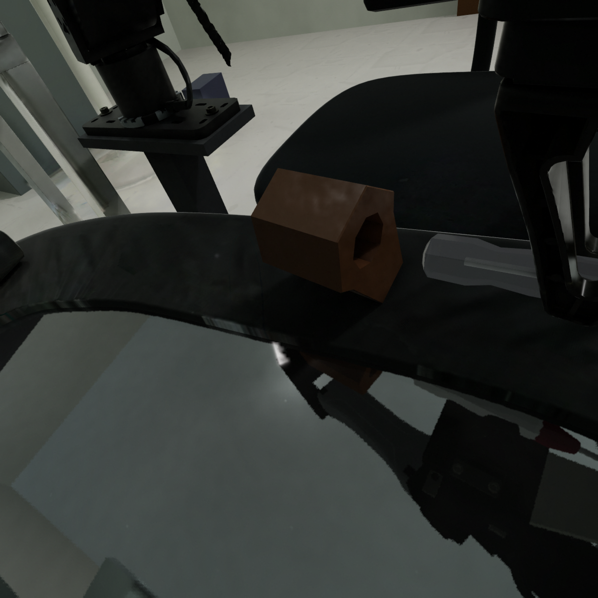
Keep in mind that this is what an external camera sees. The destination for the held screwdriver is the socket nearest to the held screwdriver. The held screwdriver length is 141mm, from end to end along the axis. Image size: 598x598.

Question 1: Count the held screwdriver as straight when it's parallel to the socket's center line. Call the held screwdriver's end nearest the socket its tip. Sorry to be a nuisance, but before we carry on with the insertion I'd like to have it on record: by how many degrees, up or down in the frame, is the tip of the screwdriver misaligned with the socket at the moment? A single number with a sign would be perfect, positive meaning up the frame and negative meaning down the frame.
-5.9°
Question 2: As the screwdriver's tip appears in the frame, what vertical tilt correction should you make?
Tip tilted up
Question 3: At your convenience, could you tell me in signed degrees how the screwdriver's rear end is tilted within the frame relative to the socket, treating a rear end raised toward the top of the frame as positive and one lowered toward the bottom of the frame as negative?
+5.9°
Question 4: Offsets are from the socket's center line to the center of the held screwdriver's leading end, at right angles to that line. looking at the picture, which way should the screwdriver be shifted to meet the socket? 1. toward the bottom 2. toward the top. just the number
1
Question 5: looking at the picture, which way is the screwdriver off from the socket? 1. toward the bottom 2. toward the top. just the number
2
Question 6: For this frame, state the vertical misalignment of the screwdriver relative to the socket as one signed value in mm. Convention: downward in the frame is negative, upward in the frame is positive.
+1.3 mm
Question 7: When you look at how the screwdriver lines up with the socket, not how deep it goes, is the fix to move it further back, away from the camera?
No
